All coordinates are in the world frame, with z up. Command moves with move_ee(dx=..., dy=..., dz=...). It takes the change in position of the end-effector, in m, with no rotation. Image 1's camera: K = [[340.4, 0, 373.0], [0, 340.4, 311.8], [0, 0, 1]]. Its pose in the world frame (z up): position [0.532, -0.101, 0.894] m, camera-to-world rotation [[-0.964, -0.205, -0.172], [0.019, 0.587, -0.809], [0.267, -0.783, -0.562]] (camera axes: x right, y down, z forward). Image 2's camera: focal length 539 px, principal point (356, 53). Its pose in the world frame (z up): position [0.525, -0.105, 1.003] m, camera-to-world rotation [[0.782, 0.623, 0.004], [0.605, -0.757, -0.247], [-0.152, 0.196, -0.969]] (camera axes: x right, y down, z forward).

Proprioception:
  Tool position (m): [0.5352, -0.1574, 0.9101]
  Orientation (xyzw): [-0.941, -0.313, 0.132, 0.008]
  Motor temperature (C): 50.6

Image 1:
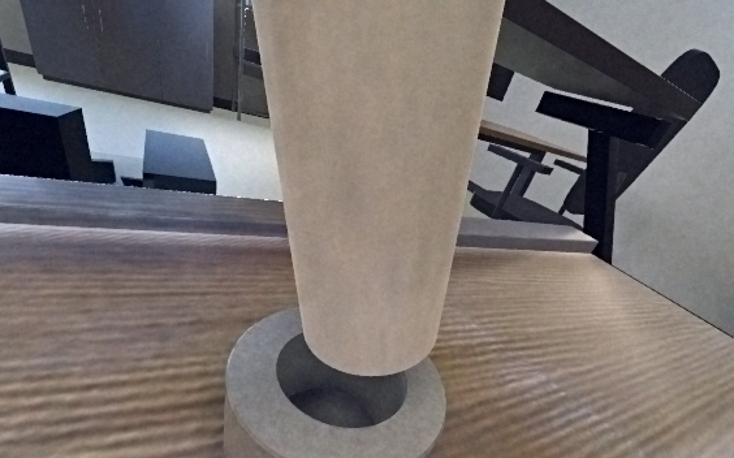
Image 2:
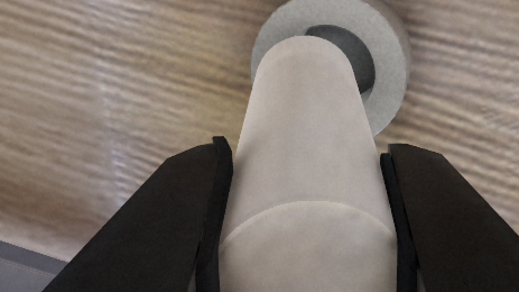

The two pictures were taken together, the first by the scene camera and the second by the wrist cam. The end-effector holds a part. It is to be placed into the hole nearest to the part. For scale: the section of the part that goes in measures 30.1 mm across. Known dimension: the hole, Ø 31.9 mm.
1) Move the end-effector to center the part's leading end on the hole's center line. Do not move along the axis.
move_ee(dx=0.0029, dy=0.0026, dz=0.0000)
